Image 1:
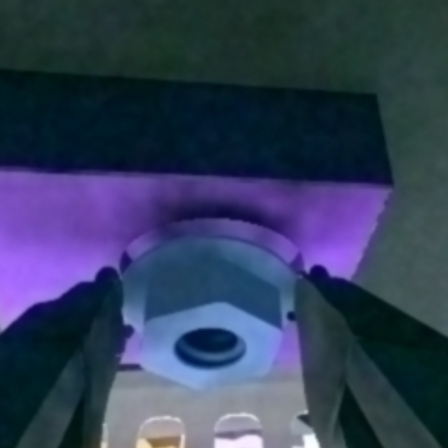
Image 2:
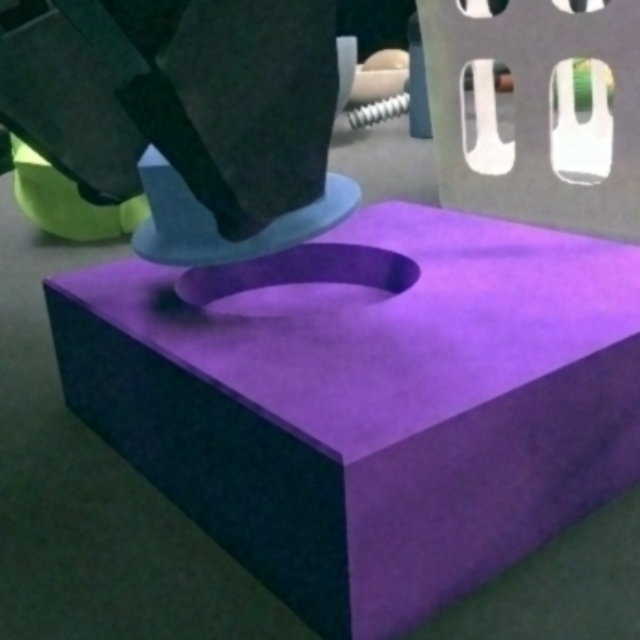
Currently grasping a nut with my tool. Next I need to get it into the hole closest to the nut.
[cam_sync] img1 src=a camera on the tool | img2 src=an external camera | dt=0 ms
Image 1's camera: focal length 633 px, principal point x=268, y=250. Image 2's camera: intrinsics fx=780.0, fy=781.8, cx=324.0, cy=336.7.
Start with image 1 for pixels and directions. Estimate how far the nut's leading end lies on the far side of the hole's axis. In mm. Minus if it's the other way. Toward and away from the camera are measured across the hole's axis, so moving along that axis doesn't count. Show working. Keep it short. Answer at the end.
Image 1: leading end at x=210, y=295, hole at x=213, y=272
Image 2: leading end at x=248, y=220, hole at x=298, y=274
Let g be the gap along the axis, d the offset away from image 1's camera, and s the offset to the right in image 1
s ≈ -0.6 mm
In image 1 it looks 4.3 mm out along the axis: 0.85 g + 0.52 d = 4.3
In image 2 it looks -6.8 mm across the axis (right is positive): 0.8 d - 0.61 s = -6.8
Solving: g = 10.5 mm, d = -9.0 mm
Answer: -9.0

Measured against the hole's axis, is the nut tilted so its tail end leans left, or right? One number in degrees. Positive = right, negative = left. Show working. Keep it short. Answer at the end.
Leading end at x=210, y=295
10 mm back along its center line: x=210, y=338
If it were straight, that would be at x=209, y=343
The difference has a component of 0.4 px right
At about 5.57 px/mm, that's 0.4 / 5.57 = 0.1 mm
Its tail end leans asin(0.1 / 10) = 1° that way, so its leading end points left
Answer: +1

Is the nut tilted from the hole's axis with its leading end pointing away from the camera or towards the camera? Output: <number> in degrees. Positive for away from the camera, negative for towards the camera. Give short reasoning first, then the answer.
If it were straight, the nut would be seen about 61° from end-on
It's seen about 51° from end-on
Its tail end leans 61 - 51 = 10° towards the camera, so its leading end points away from the camera
Answer: +10

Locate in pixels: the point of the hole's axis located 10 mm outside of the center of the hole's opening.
x=212, y=315

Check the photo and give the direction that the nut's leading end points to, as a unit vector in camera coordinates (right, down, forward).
[-0.06, -0.72, 0.69]

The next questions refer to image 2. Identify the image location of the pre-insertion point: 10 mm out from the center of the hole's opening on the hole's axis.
x=293, y=212

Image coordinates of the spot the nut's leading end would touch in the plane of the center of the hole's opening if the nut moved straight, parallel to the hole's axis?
x=254, y=288

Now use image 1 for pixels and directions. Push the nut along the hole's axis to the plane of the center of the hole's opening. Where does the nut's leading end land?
x=210, y=249

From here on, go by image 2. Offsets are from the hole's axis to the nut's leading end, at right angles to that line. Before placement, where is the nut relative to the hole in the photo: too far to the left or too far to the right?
It's too far to the left.

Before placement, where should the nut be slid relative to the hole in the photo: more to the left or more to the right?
It should be slid more to the right.

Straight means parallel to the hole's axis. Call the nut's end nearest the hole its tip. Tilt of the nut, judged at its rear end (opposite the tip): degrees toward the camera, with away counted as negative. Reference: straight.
6°
